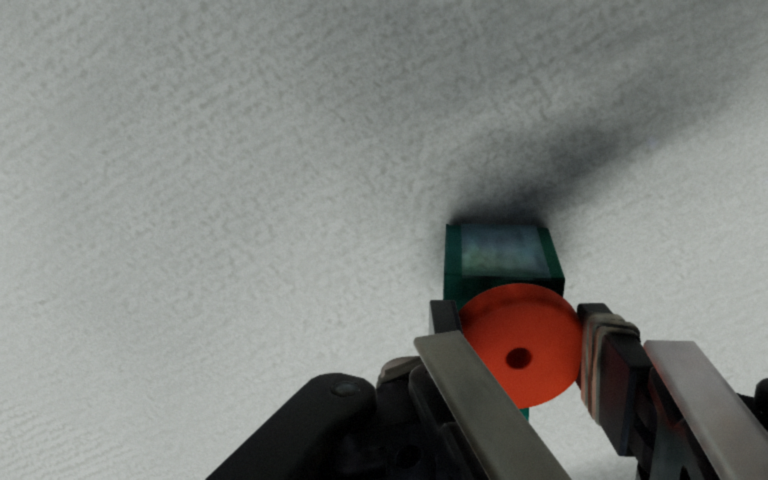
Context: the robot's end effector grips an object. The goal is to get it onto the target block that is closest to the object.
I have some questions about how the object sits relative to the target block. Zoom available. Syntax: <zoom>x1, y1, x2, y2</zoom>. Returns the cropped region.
<zoom>380, 230, 620, 470</zoom>
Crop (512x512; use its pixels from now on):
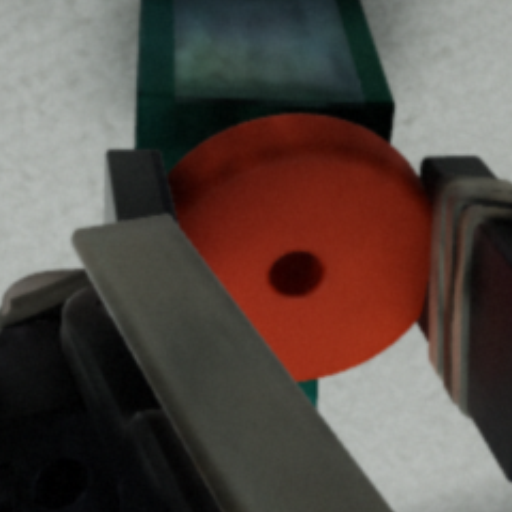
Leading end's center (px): (282, 229)
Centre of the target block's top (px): (260, 181)
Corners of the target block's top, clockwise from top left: (138, 94), (396, 102), (377, 266), (134, 254)
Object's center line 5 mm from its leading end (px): (290, 253)
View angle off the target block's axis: 31°
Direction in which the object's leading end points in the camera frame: [-0.01, -0.46, 0.89]
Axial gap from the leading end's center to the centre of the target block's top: 16 mm
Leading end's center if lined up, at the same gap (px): (267, 246)
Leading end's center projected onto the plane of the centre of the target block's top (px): (273, 166)
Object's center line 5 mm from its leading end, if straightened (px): (285, 251)

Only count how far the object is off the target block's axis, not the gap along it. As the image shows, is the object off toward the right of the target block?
Yes

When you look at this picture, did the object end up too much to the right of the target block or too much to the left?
right

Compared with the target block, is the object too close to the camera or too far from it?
Too close

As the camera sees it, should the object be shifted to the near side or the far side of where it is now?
the far side

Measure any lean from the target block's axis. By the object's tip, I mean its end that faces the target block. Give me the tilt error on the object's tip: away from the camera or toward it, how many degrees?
Toward the camera, 4°

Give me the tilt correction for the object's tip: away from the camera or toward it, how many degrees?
Away from the camera, 4°

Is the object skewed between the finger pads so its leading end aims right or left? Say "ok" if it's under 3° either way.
ok
